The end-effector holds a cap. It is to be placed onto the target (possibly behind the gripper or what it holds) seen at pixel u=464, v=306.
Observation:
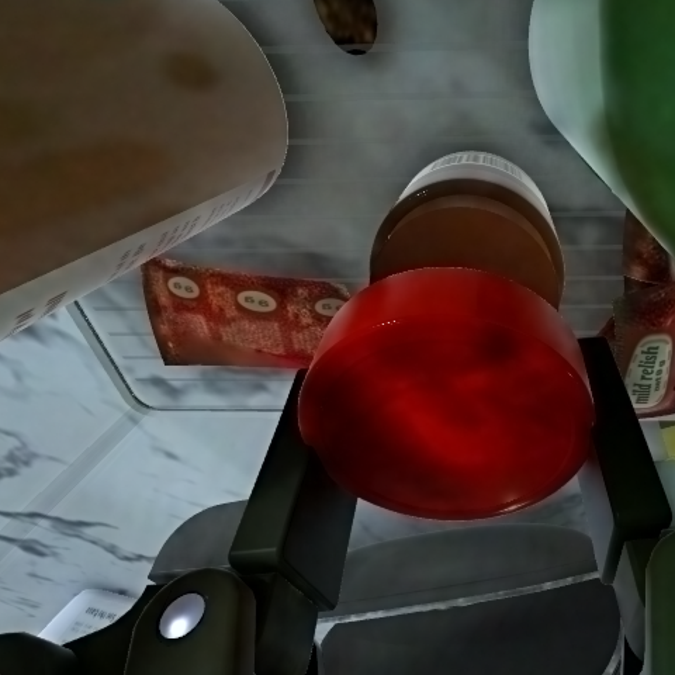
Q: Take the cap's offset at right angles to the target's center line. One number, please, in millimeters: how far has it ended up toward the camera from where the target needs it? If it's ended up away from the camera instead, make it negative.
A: -4 mm

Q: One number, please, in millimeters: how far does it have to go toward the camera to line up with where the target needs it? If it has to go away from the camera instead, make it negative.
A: +4 mm

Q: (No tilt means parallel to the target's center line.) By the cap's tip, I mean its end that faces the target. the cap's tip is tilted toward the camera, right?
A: yes

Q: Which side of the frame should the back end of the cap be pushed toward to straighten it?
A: Left
